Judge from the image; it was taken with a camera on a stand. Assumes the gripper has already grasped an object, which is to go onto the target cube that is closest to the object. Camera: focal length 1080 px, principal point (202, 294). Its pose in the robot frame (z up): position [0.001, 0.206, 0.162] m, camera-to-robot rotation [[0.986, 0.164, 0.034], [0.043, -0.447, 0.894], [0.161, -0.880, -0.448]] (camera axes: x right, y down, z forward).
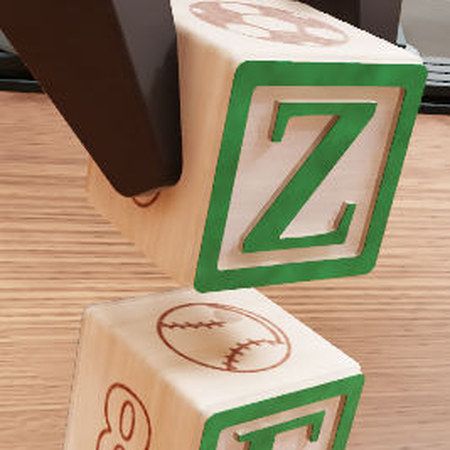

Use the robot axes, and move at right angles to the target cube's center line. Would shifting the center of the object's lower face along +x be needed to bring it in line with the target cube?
yes
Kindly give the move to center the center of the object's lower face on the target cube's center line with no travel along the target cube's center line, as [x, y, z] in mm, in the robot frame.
[2.4, -1.8, 0.0]
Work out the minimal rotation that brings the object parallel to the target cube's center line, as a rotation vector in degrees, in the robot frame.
[1, -1, 0]
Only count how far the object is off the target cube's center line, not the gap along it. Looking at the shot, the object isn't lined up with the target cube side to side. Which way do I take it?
Right
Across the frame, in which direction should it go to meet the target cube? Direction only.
right
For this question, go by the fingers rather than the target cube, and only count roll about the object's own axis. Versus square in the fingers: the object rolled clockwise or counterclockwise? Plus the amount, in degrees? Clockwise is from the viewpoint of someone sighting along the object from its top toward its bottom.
clockwise, 5.8°
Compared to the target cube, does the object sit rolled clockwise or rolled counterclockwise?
clockwise
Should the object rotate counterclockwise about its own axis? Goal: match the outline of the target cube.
yes
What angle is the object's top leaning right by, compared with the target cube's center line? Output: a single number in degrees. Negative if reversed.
+0.8
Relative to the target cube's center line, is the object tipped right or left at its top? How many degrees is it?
right, 0.8°
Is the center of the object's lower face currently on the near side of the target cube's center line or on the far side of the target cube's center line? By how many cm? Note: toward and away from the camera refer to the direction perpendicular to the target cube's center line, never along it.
far side, 0.17 cm
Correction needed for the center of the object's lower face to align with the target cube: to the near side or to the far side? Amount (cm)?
near side, 0.17 cm
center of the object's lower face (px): (224, 237)
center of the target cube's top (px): (224, 334)
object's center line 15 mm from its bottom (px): (246, 133)
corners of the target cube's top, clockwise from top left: (79, 303), (240, 273), (372, 366), (204, 413)
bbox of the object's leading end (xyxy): [80, 190, 374, 298]
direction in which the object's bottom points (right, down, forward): [-0.18, 0.88, 0.44]
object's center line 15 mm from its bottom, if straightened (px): (244, 133)
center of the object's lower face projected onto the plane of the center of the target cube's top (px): (208, 326)
